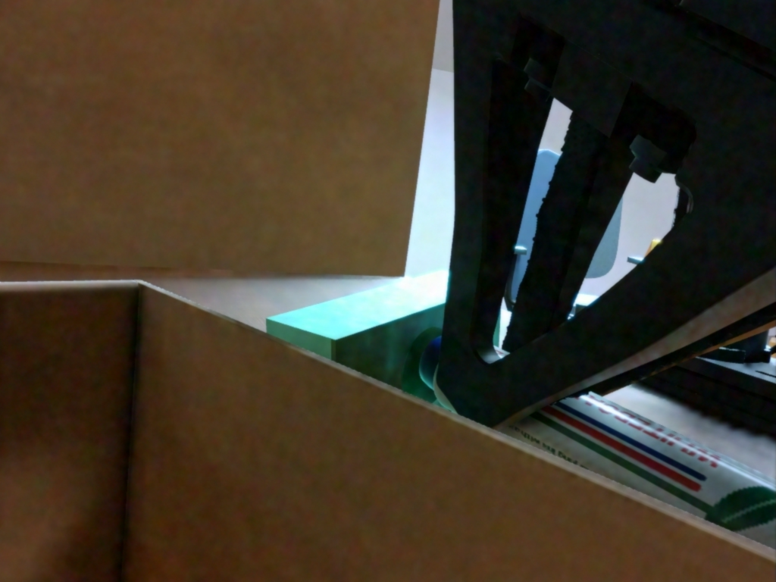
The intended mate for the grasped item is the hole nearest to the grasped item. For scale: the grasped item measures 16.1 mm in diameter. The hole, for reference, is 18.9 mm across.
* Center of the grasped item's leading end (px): (436, 358)
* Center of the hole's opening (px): (428, 368)
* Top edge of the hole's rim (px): (440, 327)
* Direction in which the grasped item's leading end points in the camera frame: [-0.60, -0.27, 0.75]
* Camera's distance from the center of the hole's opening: 13.9 cm
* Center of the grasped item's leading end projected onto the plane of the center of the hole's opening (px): (431, 357)
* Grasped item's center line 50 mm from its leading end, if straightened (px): (672, 427)

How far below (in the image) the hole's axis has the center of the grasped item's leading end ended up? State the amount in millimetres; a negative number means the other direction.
-2.5

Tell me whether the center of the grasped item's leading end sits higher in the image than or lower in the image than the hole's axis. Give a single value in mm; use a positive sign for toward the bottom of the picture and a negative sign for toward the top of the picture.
-2.5

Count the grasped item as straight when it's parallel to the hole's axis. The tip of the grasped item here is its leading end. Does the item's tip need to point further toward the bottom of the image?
Yes

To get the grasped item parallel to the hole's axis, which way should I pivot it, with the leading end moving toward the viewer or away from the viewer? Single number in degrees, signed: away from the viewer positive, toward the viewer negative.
-9.5
